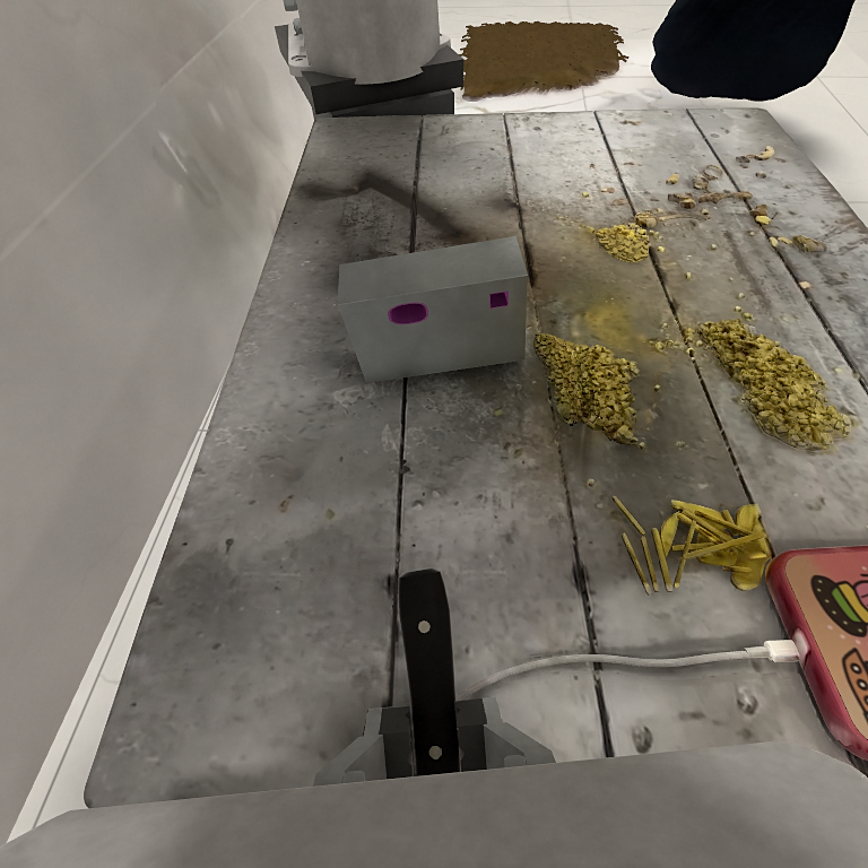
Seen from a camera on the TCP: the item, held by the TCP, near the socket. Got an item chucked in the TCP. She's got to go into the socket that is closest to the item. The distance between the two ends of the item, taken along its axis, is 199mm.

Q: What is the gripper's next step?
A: Tilt the item's rear end 23° to the near side, pivoting on its leading end. Shift the item 1.9 mm right and 3.6 mm to the near side. Then push it straight in.

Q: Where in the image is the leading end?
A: (421, 569)

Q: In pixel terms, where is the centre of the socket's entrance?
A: (408, 313)

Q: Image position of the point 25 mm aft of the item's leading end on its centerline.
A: (426, 640)

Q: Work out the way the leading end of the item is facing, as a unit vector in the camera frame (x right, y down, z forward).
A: [-0.08, -0.97, 0.22]

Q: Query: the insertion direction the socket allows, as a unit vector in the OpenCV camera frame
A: [-0.08, -0.81, 0.58]

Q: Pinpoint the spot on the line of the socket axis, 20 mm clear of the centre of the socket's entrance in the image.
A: (410, 340)

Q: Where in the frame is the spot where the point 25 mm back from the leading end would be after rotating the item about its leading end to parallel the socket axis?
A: (425, 639)

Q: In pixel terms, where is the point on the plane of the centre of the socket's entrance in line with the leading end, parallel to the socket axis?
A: (404, 319)

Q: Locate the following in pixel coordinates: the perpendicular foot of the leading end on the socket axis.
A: (426, 565)
